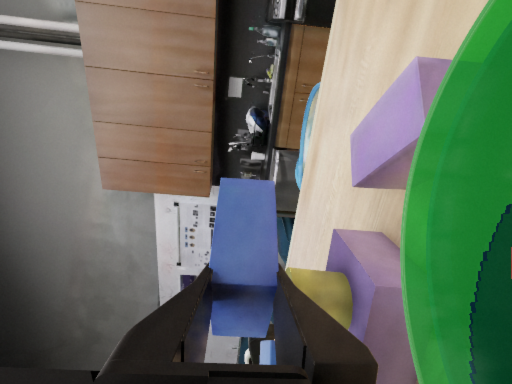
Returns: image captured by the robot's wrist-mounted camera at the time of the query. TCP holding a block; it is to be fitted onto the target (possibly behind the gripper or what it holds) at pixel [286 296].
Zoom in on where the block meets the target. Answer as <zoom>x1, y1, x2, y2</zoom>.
<zoom>180, 130, 410, 360</zoom>
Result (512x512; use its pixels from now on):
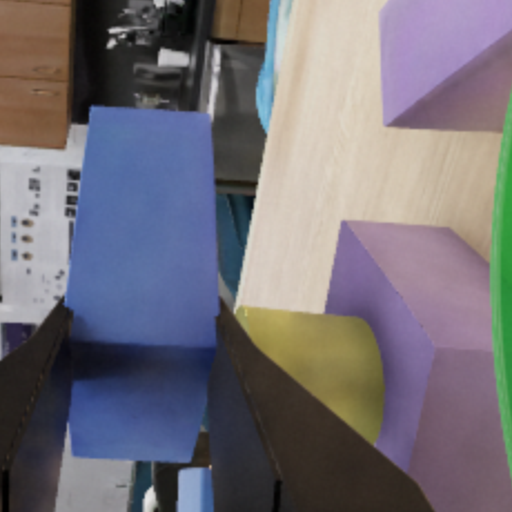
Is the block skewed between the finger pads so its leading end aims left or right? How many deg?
89.9 deg right
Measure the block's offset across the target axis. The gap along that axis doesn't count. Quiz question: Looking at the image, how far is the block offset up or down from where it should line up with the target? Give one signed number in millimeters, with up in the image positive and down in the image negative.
+23.3 mm
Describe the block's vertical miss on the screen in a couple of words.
Too far up
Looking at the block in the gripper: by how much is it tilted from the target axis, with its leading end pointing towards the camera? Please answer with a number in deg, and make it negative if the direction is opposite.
1.7
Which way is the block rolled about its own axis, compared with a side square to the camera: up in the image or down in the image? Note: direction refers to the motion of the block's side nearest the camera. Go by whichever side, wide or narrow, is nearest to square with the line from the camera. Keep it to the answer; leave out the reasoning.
up
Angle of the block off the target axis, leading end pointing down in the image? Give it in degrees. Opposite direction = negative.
-0.6
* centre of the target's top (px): x=237, y=370
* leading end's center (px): x=201, y=288
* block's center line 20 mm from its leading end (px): x=135, y=285
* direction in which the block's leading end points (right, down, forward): [1.00, 0.06, 0.04]
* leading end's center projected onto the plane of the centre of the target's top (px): x=242, y=290
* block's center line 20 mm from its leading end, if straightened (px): x=135, y=284
